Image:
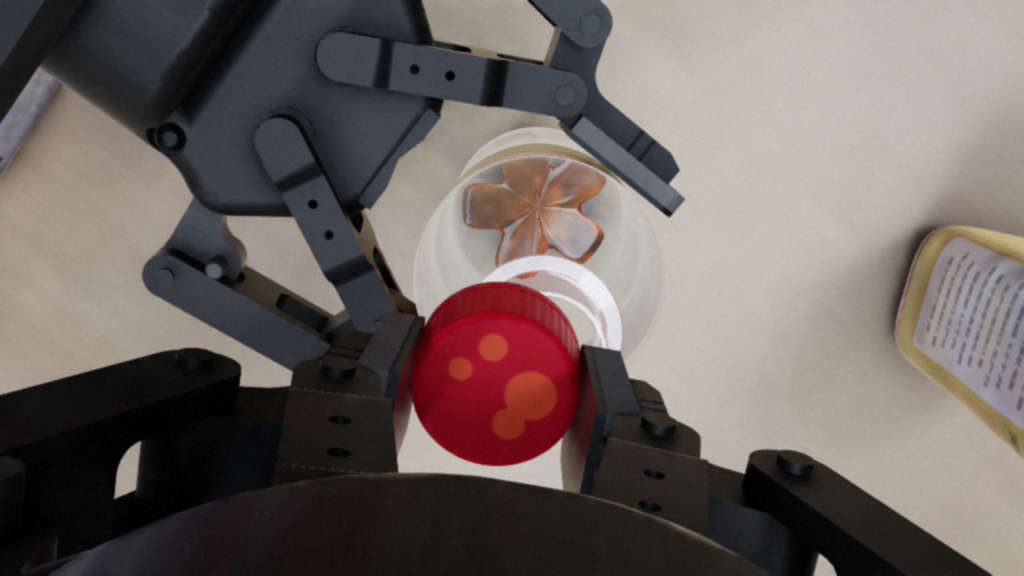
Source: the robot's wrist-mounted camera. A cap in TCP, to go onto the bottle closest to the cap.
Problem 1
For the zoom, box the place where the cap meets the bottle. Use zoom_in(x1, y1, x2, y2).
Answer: zoom_in(330, 140, 690, 500)
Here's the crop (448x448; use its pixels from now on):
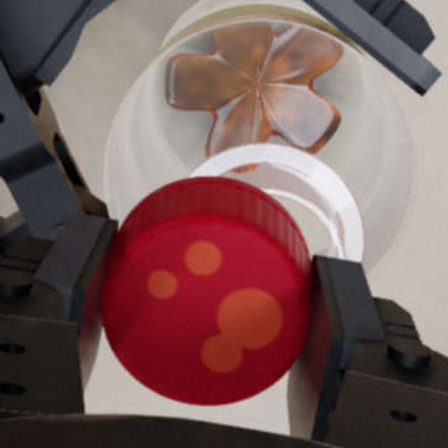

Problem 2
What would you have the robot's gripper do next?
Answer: Tilt the cap's tail end 7.1 deg nearer to the camera, pivoting on its leading end. Move the cap 7.8 mm to the right. Then guide it straight on.
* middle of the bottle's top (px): [264, 267]
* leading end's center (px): [210, 270]
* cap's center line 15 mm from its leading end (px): [203, 312]
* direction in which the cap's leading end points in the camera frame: [0.05, -0.32, 0.95]
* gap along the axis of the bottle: 5.3 mm
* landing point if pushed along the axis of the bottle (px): [212, 261]
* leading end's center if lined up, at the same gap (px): [264, 277]
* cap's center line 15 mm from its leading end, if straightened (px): [205, 300]
